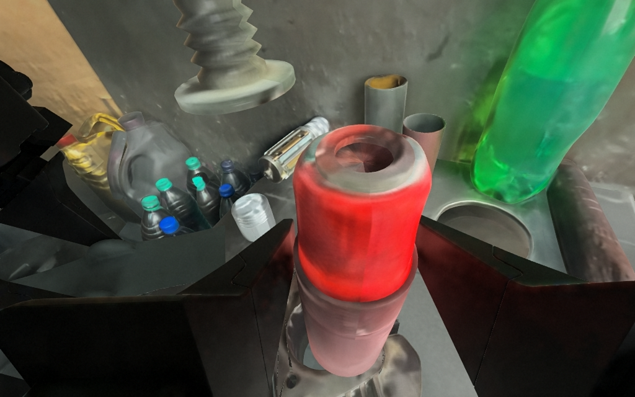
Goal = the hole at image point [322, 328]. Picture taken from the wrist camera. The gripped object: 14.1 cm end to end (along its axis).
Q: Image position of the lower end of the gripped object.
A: [344, 334]
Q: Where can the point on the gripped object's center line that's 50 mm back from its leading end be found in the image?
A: [348, 299]
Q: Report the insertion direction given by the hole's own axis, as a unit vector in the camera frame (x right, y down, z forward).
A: [0.12, 0.71, 0.69]
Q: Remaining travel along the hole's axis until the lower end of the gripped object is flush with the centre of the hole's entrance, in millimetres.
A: 4.2 mm
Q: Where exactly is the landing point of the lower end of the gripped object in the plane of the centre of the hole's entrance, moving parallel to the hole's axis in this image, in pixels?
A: [345, 336]
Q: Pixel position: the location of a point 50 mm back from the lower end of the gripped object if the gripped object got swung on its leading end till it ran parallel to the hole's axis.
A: [340, 298]
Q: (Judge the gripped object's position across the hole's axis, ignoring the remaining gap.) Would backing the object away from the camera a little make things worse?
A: No
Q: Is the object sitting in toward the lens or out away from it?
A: in
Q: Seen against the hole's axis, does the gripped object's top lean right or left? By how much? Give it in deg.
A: Right, 4.6°
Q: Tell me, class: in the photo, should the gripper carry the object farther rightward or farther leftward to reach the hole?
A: It should carry it farther leftward.
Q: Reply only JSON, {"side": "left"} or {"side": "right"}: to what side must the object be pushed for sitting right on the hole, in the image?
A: {"side": "left"}
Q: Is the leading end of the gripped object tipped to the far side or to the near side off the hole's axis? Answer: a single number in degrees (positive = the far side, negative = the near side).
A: 1.8
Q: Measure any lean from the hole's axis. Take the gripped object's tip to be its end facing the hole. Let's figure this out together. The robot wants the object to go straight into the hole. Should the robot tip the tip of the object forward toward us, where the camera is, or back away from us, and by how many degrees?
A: Forward toward us, 1.8 degrees.
